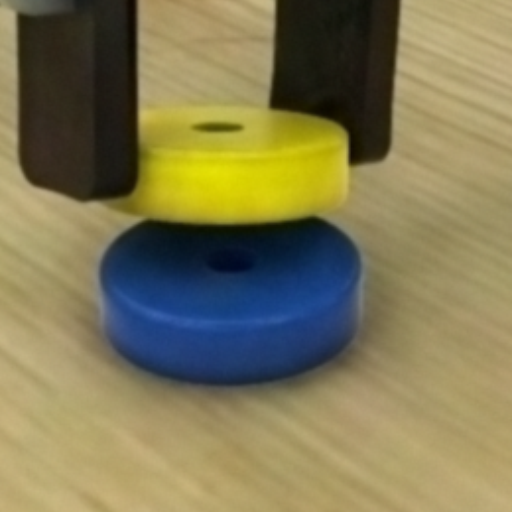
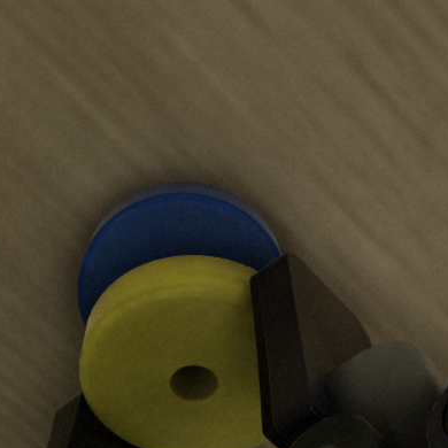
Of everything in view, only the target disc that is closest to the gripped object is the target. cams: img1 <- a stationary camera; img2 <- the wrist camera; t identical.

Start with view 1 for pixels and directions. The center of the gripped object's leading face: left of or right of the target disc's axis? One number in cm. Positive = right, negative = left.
-0.15

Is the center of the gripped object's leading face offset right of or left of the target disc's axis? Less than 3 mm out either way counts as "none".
none

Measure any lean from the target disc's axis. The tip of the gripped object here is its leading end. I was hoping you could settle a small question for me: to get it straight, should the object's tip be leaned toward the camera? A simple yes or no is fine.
No

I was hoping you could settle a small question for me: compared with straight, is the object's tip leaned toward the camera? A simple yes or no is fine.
Yes

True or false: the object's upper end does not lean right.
false

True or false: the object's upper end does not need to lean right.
true

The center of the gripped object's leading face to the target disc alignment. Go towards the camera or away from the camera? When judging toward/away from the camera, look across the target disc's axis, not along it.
towards

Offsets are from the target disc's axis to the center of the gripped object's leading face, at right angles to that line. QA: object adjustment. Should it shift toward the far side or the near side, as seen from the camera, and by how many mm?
Near side, 5.7 mm
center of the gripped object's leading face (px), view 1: [217, 198]
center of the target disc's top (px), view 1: [229, 258]
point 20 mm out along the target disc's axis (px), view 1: [226, 130]
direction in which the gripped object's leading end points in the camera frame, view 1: [-0.01, 0.98, 0.22]
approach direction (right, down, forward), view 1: [0.04, 0.89, 0.46]
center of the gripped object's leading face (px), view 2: [194, 342]
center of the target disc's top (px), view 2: [181, 297]
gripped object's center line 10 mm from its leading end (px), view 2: [192, 382]
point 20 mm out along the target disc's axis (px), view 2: [177, 346]
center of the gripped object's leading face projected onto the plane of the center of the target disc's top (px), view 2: [194, 326]
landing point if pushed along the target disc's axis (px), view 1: [218, 239]
